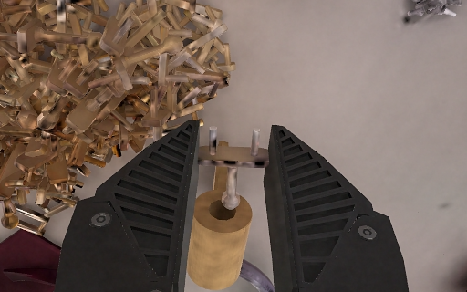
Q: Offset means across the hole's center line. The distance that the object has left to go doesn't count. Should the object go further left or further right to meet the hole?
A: left
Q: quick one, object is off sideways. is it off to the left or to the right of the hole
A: to the right
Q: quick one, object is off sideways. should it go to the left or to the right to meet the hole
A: to the left
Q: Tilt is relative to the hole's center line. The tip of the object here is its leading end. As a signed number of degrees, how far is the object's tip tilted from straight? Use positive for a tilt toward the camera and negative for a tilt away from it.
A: -4°
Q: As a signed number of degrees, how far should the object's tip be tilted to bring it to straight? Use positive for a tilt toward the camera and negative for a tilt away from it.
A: +4°
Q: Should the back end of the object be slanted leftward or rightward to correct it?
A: It should be slanted rightward.
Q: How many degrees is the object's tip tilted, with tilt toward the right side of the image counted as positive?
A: 4°
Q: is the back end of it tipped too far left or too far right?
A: left
